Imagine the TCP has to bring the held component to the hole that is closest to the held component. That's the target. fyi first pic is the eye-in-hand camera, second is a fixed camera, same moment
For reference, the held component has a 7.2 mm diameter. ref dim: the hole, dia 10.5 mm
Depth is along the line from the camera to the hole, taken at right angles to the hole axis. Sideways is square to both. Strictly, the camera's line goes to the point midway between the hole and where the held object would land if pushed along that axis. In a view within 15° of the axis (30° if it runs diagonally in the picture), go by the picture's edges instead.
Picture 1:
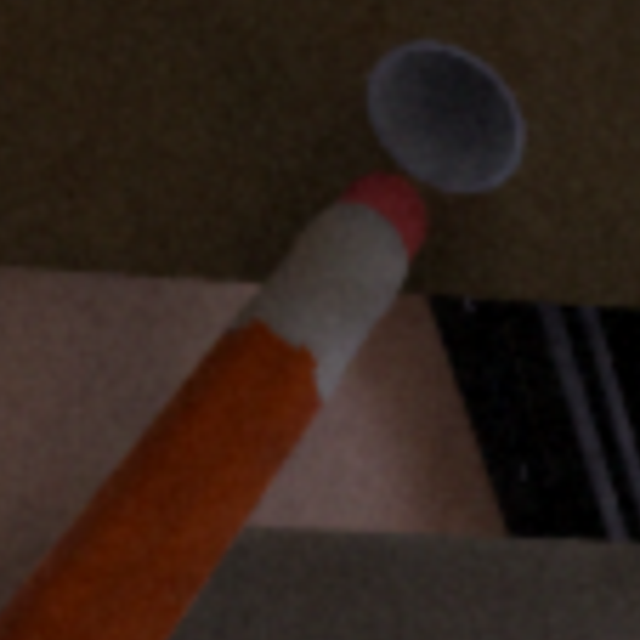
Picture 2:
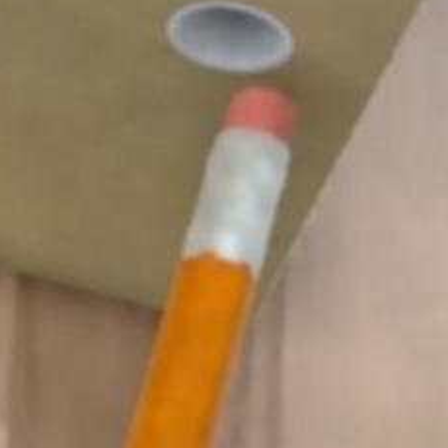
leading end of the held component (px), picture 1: [391, 206]
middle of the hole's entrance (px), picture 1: [443, 117]
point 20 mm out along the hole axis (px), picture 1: [317, 288]
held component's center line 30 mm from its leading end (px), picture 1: [178, 498]
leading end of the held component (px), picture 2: [264, 101]
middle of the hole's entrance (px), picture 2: [229, 38]
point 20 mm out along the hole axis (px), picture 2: [184, 220]
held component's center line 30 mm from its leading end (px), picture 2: [189, 375]
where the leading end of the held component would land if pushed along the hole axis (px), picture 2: [272, 71]
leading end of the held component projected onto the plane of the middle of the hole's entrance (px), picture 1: [410, 178]

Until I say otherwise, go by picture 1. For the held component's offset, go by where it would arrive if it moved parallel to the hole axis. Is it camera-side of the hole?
No.

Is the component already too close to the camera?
No

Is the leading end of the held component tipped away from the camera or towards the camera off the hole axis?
away

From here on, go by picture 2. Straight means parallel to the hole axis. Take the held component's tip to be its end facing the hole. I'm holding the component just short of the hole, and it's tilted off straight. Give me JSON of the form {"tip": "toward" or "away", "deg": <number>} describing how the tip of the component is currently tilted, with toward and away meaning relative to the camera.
{"tip": "away", "deg": 2}
